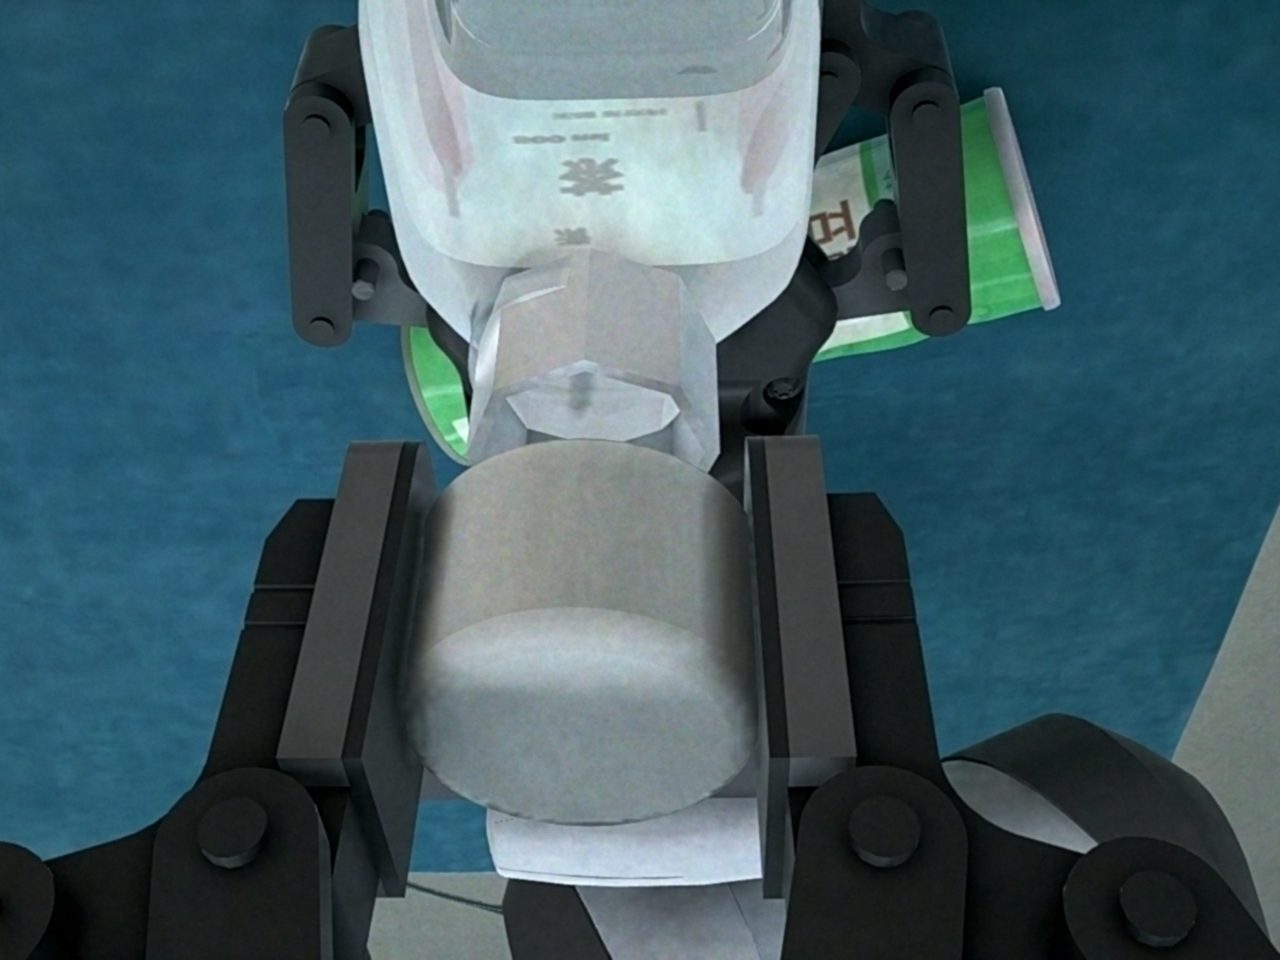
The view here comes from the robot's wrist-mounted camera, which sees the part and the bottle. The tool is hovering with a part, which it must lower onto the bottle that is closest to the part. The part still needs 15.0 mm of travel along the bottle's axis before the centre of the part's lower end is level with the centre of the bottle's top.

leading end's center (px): (590, 555)
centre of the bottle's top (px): (591, 455)
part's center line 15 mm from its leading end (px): (583, 682)
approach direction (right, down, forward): [0.01, -0.73, 0.68]
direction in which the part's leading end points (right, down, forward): [0.02, -0.73, 0.69]
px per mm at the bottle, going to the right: 9.6
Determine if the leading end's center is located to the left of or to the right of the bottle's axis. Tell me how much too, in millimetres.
0 mm
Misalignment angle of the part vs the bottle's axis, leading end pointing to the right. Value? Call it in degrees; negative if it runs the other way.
0
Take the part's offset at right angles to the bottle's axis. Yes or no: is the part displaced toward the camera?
Yes
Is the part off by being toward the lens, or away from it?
Toward the lens, 2 mm.
